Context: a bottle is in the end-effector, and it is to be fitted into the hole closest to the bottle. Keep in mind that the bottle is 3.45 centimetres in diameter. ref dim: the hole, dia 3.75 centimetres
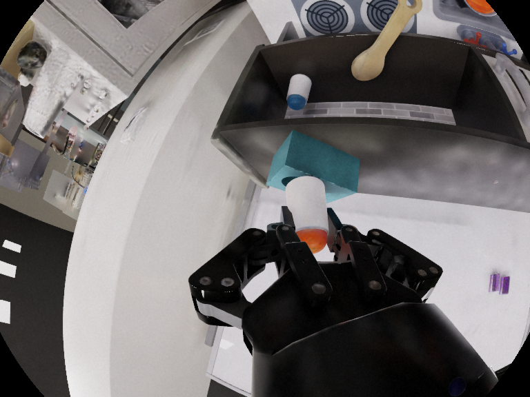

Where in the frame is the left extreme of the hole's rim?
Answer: (281, 181)
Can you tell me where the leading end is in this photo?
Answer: (305, 187)
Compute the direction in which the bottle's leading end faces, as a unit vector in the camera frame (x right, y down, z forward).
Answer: [0.03, -0.84, 0.55]
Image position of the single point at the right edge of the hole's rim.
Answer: (320, 189)
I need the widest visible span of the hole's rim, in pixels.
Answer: 40
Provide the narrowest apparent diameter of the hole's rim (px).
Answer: 14
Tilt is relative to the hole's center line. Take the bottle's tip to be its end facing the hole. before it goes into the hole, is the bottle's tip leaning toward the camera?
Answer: no
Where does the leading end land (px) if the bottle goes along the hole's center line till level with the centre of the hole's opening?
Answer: (306, 181)
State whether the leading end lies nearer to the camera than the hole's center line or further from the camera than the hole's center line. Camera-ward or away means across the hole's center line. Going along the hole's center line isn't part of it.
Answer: Nearer
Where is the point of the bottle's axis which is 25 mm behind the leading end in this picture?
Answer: (307, 212)
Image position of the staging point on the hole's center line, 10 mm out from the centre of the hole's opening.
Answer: (298, 195)
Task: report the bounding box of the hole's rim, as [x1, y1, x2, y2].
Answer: [281, 176, 320, 192]
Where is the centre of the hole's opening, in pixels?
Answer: (300, 185)
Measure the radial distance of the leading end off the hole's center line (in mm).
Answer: 12.3
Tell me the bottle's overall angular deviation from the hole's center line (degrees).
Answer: 21.3
